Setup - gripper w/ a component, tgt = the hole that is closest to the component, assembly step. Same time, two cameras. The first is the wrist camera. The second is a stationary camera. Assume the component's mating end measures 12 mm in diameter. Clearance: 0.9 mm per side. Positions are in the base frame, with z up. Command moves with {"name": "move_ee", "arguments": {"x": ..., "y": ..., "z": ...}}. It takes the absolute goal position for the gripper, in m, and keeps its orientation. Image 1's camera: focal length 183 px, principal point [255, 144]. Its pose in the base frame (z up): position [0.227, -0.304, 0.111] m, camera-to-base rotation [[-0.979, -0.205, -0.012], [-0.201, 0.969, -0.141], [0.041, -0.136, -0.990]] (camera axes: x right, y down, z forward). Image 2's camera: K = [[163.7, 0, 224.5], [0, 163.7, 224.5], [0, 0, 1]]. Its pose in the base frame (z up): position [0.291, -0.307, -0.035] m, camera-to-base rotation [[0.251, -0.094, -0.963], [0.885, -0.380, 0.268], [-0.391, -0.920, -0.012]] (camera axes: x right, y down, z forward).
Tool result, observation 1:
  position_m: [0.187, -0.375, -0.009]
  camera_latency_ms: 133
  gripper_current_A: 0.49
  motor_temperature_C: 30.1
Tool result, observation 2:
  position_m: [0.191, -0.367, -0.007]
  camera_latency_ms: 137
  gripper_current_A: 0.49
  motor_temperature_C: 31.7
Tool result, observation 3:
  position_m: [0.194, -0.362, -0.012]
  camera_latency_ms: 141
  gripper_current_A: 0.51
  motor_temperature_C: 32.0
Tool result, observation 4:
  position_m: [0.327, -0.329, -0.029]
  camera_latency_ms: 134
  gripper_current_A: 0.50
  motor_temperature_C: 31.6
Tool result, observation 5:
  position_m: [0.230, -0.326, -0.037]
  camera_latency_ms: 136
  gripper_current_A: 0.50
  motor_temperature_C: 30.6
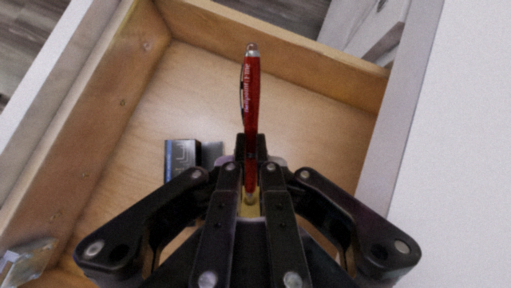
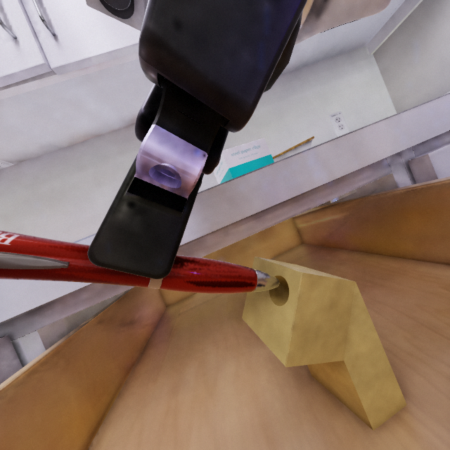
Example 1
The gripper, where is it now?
[0.230, -0.326, -0.037]
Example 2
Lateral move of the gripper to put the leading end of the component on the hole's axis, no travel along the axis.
{"name": "move_ee", "arguments": {"x": 0.230, "y": -0.328, "z": -0.040}}
